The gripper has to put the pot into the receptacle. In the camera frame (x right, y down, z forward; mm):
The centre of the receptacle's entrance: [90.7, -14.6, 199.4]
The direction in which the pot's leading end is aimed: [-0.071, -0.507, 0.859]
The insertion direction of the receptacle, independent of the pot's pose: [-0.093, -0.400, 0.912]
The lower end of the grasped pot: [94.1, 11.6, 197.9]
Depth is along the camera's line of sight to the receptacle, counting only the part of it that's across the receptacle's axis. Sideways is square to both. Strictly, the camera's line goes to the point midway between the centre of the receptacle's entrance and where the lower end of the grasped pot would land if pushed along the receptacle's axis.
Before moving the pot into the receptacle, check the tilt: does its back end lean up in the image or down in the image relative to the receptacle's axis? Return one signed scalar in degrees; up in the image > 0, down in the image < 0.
-6
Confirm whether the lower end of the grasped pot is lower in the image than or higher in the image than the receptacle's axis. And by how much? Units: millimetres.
Lower, 17.6 mm
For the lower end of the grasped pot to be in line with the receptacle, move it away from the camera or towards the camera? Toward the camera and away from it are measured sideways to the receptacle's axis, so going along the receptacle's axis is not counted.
Towards
